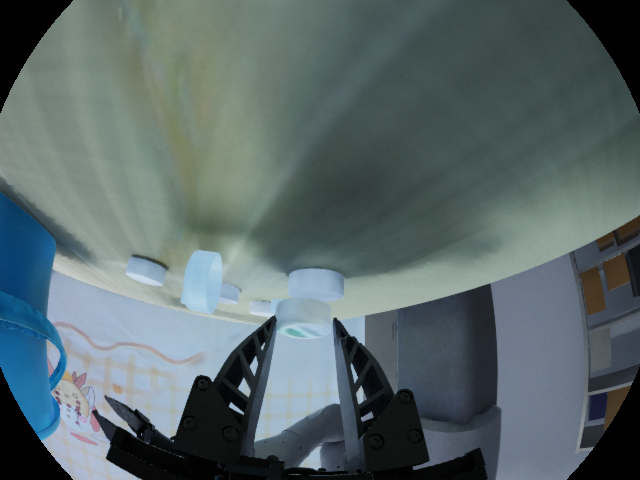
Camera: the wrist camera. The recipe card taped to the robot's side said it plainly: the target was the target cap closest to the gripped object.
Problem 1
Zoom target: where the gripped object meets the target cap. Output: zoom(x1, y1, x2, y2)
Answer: zoom(230, 240, 370, 380)
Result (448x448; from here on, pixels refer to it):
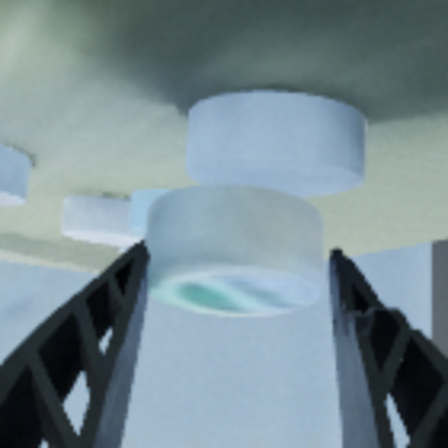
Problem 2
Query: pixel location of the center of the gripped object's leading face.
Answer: (235, 219)
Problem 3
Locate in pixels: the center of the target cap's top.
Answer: (274, 182)
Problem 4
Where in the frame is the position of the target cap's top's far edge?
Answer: (271, 198)
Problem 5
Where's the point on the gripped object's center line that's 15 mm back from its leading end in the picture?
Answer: (231, 295)
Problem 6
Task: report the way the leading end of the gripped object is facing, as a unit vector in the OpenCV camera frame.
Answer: [0.02, -0.78, 0.63]
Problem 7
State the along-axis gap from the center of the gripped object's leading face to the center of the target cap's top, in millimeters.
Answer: 8 mm
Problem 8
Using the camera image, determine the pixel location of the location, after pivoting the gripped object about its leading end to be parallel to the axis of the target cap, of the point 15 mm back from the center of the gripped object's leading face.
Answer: (230, 299)
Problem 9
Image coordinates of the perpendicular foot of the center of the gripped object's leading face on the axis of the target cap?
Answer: (272, 221)
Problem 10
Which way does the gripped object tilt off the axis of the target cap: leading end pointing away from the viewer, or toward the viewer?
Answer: away
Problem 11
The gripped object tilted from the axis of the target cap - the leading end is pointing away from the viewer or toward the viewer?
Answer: away
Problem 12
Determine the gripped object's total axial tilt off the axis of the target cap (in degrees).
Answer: 13.7 deg
